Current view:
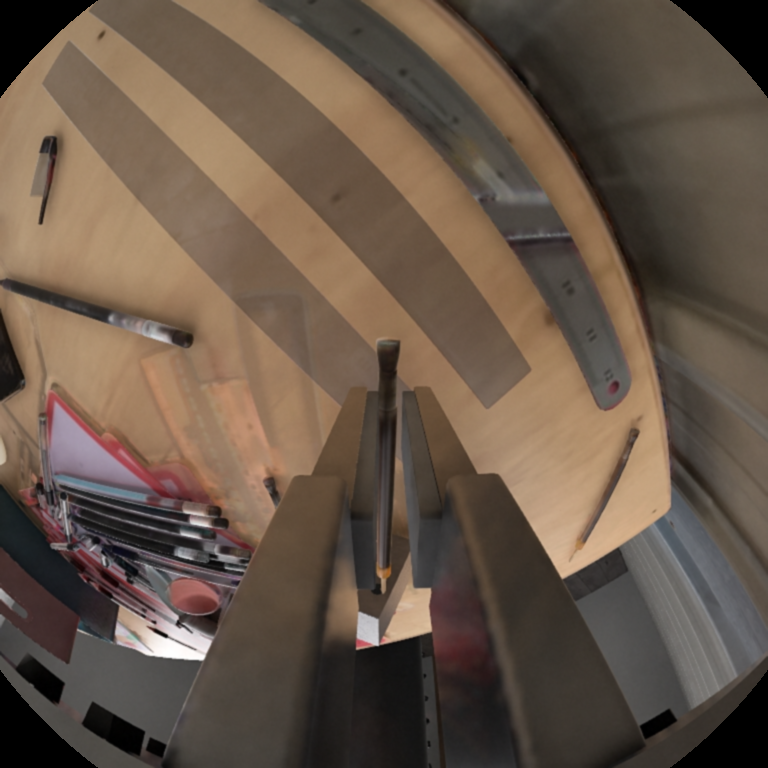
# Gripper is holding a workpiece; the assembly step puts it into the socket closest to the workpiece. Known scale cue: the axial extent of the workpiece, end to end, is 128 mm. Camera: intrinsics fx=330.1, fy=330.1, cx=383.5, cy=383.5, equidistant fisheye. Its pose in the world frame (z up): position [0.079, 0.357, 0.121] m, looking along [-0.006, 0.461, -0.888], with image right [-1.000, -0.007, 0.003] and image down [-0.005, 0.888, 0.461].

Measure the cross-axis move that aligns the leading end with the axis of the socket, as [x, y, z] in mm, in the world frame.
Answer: [2.9, 0.0, -3.1]
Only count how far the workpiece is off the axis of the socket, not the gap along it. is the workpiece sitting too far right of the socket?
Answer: yes
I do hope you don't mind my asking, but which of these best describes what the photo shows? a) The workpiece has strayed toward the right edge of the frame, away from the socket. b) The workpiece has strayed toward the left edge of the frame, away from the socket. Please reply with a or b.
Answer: a
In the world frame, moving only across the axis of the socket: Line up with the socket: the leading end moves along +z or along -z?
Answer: -z
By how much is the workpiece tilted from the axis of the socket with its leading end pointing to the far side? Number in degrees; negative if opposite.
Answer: 0
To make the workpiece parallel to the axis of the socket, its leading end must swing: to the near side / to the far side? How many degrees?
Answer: 0°
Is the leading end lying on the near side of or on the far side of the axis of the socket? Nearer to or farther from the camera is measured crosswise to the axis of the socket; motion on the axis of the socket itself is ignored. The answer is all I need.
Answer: near side
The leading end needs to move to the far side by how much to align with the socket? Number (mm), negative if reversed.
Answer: 3
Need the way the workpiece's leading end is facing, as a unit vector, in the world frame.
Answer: [0.01, 1.00, 0.00]
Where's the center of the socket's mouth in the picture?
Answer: (377, 589)
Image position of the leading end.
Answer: (383, 592)
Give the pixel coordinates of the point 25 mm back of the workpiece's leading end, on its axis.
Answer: (383, 568)
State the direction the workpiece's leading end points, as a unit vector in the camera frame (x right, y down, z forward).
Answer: [-0.01, 0.89, 0.46]
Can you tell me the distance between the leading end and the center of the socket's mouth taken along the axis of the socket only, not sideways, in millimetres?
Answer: 2
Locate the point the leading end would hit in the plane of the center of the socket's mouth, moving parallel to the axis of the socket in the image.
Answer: (383, 594)
